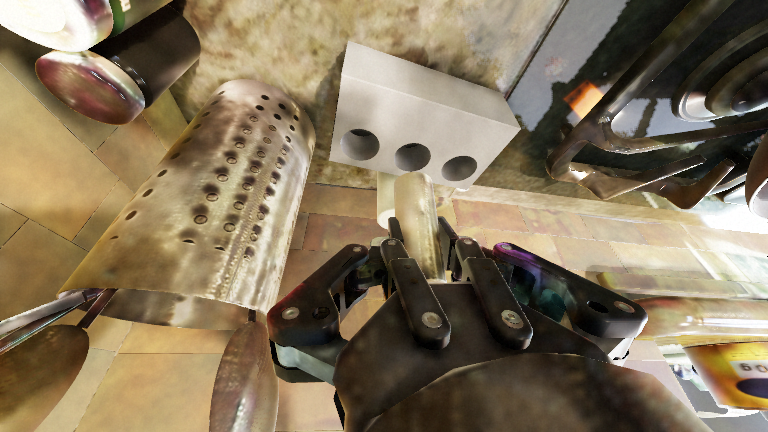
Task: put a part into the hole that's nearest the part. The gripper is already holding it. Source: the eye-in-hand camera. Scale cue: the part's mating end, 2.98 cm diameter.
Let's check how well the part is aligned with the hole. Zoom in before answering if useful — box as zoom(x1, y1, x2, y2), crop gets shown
zoom(320, 90, 520, 290)
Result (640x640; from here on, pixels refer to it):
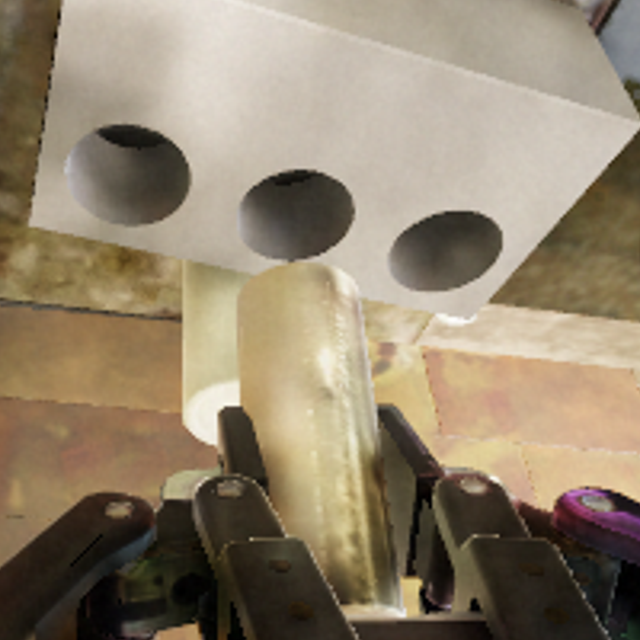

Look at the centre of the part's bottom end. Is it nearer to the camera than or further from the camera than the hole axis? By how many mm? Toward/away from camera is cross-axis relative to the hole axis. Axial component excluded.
nearer, 2 mm

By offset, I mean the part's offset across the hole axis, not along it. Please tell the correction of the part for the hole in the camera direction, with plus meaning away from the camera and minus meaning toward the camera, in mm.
+2 mm

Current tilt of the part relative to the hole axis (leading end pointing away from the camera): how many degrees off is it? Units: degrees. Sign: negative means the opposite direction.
-4

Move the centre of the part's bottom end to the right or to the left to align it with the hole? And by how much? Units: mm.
right, 2 mm

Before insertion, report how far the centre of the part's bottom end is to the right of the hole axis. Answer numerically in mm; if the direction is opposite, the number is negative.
-2
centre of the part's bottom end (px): (296, 301)
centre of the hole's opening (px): (294, 218)
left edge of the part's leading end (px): (235, 308)
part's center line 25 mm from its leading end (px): (304, 388)
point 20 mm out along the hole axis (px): (300, 271)
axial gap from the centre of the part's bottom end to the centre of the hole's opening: 32 mm
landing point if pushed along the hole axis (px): (287, 212)
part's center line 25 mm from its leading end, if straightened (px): (304, 383)
